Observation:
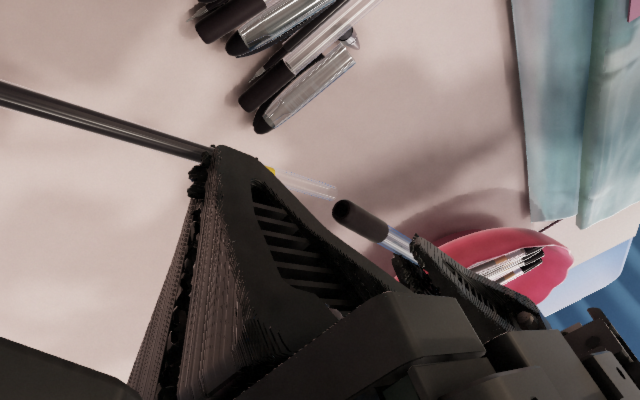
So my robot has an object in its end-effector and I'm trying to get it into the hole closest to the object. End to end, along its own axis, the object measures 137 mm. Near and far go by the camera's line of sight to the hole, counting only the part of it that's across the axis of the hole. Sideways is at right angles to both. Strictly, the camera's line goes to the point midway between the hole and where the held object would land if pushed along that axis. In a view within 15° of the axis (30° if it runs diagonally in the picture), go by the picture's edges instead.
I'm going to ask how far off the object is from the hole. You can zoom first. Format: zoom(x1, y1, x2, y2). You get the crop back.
zoom(270, 140, 370, 240)
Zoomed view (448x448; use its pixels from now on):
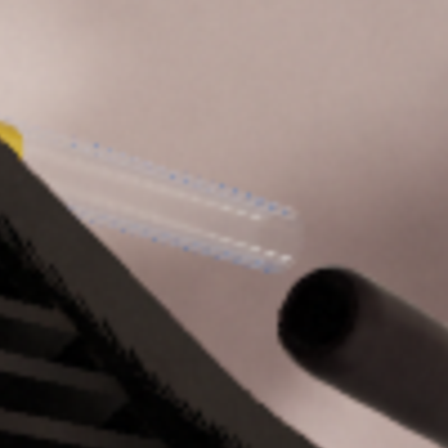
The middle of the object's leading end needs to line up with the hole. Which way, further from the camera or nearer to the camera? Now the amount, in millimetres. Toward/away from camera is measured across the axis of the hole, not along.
Nearer, 6 mm
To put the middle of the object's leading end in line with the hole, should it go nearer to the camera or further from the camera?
Nearer
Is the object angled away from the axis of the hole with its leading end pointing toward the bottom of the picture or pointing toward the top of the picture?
Up
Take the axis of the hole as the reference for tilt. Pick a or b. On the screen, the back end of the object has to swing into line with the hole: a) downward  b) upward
b
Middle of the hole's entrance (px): (318, 313)
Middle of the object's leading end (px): (278, 239)
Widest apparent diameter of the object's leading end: 68 px
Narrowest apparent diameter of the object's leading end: 50 px
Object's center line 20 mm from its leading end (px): (109, 188)
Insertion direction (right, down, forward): [0.61, 0.36, 0.71]
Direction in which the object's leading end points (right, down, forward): [0.66, 0.18, 0.73]
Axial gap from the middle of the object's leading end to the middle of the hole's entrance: 2 mm
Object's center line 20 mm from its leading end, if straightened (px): (123, 142)
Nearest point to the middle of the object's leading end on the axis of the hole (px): (301, 303)
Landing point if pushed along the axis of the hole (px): (296, 250)
